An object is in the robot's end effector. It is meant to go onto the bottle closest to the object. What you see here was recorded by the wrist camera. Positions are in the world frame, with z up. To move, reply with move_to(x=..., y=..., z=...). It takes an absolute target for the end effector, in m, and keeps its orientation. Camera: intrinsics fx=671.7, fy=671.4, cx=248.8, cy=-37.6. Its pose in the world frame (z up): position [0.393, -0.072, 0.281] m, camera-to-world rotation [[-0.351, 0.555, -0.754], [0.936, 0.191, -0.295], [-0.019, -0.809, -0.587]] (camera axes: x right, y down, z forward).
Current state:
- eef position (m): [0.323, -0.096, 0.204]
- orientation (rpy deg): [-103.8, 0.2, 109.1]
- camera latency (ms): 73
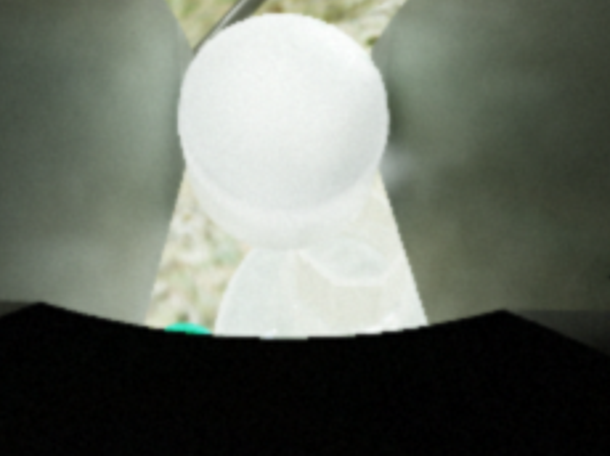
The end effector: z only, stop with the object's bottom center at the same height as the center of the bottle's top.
move_to(x=0.323, y=-0.096, z=0.167)

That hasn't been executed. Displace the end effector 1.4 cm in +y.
move_to(x=0.323, y=-0.082, z=0.204)
